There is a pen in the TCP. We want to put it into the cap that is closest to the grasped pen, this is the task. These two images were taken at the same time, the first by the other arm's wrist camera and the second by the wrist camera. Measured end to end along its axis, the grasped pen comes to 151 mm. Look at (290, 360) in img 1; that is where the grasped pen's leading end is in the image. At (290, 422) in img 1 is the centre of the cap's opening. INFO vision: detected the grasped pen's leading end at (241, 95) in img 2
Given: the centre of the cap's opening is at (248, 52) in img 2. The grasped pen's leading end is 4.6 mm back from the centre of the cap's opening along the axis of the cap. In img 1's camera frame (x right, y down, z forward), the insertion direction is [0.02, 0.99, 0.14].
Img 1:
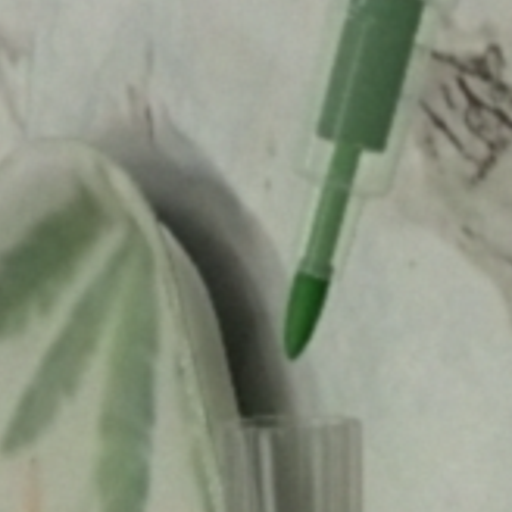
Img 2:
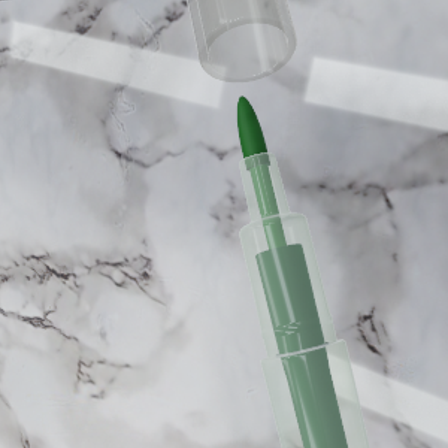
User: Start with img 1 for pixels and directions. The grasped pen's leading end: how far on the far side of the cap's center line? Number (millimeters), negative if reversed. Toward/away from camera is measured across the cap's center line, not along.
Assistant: -1.8

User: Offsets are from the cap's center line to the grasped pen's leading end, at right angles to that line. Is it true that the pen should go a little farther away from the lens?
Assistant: Yes

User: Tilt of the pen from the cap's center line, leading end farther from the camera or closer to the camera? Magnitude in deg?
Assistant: Closer, 2°

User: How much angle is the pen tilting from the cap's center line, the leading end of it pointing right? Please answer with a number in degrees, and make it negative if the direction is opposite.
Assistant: -17

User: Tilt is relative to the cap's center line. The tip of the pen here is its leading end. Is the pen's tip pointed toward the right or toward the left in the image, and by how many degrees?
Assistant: Toward the left, 17°
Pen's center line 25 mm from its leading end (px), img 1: (383, 19)
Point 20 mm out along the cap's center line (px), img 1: (282, 143)
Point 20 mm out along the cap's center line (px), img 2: (291, 230)
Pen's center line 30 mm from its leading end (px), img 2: (308, 376)
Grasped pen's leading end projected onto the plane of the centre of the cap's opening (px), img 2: (232, 55)
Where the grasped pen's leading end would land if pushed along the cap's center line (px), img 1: (292, 424)
